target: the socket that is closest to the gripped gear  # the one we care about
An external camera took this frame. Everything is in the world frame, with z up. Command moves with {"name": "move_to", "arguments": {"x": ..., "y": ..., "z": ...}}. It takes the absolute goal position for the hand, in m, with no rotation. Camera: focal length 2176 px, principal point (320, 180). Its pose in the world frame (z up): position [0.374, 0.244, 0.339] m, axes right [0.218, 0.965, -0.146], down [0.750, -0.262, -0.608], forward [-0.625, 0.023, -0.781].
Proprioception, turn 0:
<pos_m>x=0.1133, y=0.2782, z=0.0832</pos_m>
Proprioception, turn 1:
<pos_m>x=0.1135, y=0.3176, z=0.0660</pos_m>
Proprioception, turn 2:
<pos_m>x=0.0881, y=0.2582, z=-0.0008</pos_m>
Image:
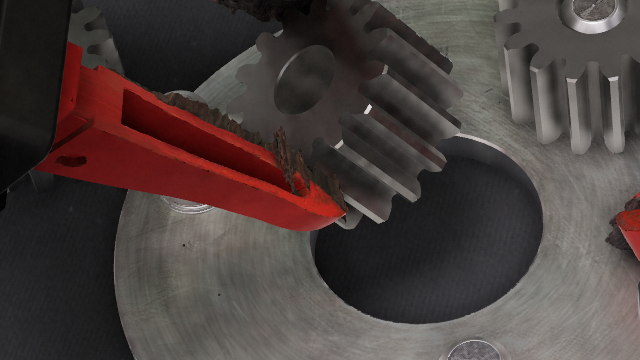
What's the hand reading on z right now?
-0.0008
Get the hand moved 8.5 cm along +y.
{"name": "move_to", "arguments": {"x": 0.0881, "y": 0.3432, "z": -0.0008}}
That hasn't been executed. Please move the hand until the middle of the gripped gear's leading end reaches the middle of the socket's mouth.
{"name": "move_to", "arguments": {"x": 0.0908, "y": 0.2635, "z": -0.0302}}
